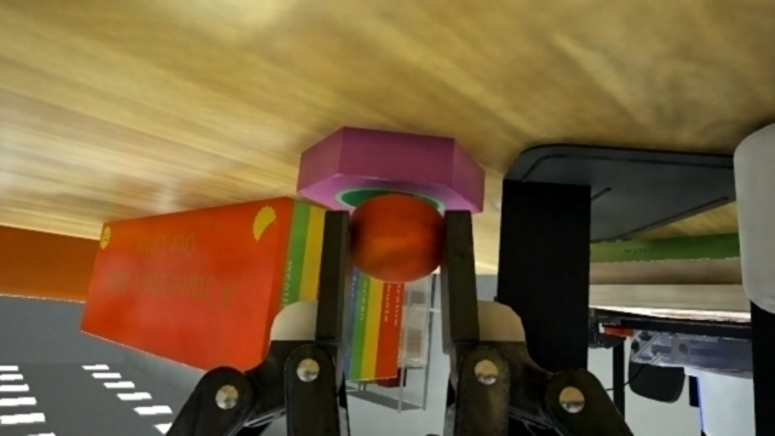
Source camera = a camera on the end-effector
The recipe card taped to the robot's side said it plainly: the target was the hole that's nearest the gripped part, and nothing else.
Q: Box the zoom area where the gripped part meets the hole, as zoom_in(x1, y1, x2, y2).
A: zoom_in(250, 50, 500, 300)
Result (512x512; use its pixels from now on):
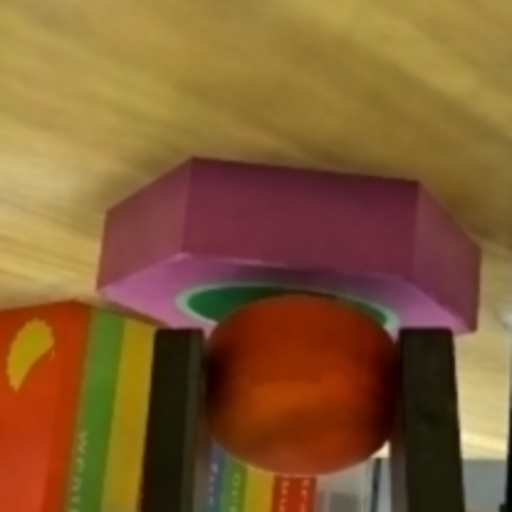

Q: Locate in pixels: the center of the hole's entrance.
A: x=286, y=313

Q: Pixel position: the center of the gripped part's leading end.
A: x=301, y=357

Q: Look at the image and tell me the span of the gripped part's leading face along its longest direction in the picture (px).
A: 193 px

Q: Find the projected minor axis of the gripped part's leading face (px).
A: 119 px

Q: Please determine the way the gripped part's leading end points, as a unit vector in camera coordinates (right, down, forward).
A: [0.05, -0.78, 0.63]

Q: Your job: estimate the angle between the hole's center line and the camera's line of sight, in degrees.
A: 77°

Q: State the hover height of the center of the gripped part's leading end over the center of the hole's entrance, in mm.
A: 11.1 mm

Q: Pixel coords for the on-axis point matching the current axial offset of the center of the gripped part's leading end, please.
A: x=280, y=376

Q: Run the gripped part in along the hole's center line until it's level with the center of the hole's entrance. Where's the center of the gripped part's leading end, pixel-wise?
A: x=307, y=287

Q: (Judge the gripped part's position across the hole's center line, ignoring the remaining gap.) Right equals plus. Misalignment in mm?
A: 3.0 mm

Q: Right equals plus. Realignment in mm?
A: -3.0 mm

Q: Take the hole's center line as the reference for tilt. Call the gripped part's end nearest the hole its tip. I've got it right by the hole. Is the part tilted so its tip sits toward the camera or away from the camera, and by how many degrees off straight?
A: Tip away from the camera, 28°

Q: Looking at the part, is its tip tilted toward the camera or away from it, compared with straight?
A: away

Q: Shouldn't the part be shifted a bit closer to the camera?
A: No

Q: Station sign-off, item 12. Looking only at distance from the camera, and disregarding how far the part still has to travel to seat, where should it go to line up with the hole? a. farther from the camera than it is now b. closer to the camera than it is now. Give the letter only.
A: a
